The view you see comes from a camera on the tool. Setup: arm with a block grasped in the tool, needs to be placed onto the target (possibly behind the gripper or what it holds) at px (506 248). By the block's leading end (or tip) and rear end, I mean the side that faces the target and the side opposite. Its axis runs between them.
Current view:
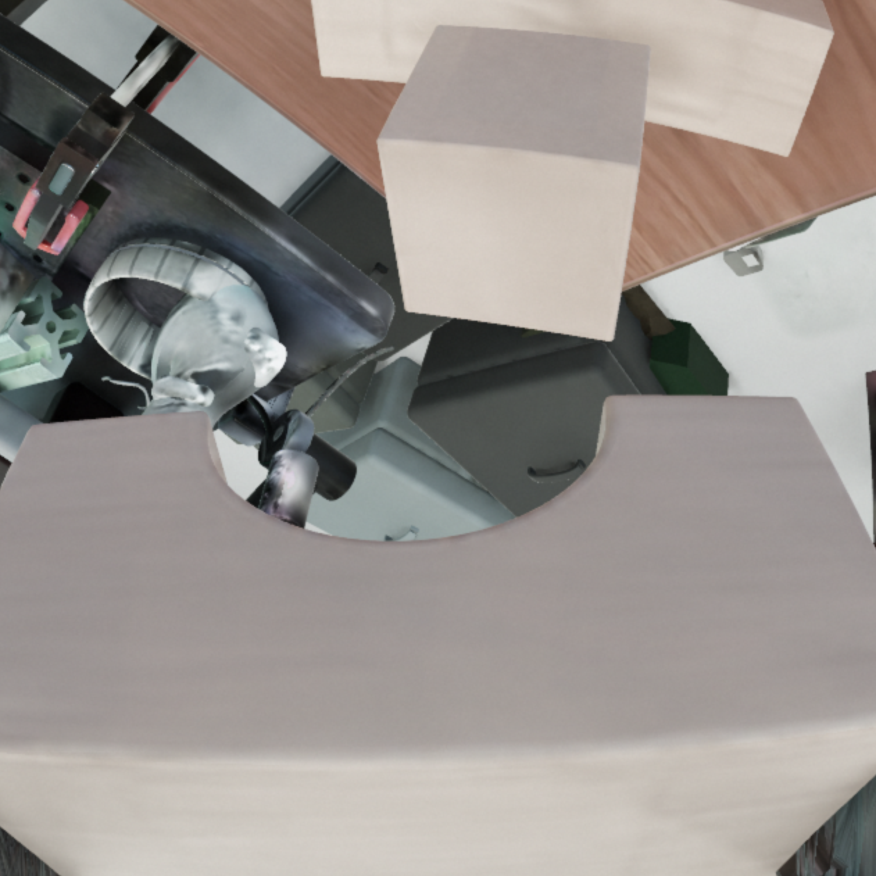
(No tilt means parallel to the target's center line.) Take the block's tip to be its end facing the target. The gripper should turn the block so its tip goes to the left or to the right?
So the tip goes to the right.

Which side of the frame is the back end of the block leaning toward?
Right

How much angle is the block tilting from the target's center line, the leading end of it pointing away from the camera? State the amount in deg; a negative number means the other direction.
20

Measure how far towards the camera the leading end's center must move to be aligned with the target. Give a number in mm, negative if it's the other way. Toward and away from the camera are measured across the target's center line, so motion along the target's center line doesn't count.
-6.3

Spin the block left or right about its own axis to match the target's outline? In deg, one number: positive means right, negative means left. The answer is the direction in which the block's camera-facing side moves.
-1
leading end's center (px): (416, 530)
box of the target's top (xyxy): [372, 138, 642, 347]
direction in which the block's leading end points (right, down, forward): [0.00, -0.75, 0.66]
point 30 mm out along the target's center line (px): (449, 454)
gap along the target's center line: 41.8 mm
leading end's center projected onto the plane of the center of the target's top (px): (507, 209)
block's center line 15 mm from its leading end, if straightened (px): (368, 697)
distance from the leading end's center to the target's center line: 6.4 mm
